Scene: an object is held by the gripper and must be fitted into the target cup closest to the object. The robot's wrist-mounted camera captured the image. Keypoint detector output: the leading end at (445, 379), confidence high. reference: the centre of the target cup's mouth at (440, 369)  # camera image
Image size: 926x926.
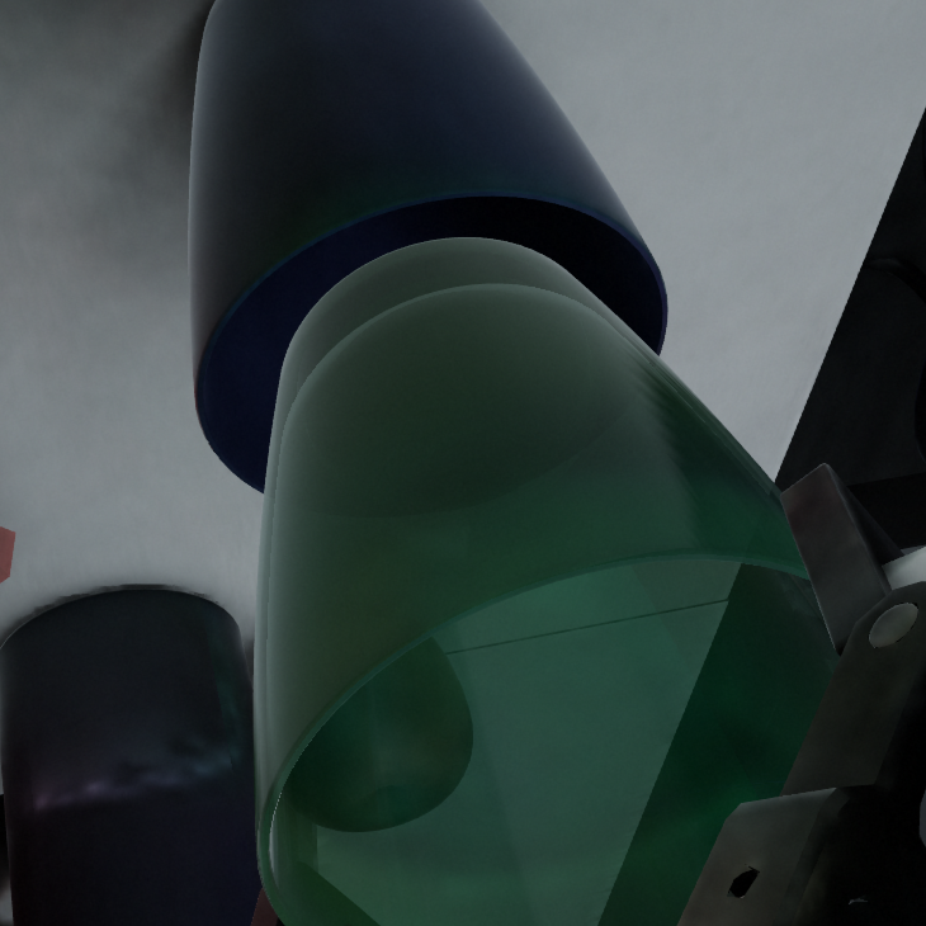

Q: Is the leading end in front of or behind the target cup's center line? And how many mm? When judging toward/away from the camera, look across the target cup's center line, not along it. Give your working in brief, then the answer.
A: Leading end at (445, 379), target cup at (440, 369)
Gap along the axis ≈ 11.6 mm
Pushed straight in, it lands at (427, 322)
Its miss has a component of 48.7 px toward the viewer
Scale that way ≈ 3.99 px/mm
Offset = 48.7 / 3.99 = 12.2 mm
=> in front, 12.2 mm
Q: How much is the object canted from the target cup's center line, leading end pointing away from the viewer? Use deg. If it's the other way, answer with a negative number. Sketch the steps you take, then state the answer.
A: If it were straight, the object would be seen about 53° from end-on
It's seen about 39° from end-on
Its back end leans 53 - 39 = 14° toward the viewer, so its leading end points away from the viewer
=> 14
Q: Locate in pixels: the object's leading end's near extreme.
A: (400, 242)
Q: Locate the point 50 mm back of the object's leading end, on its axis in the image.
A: (534, 605)
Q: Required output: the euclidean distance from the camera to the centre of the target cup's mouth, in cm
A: 25.5 cm
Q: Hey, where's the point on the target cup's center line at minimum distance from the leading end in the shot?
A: (457, 425)
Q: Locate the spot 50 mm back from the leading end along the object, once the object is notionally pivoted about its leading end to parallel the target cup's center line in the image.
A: (533, 659)
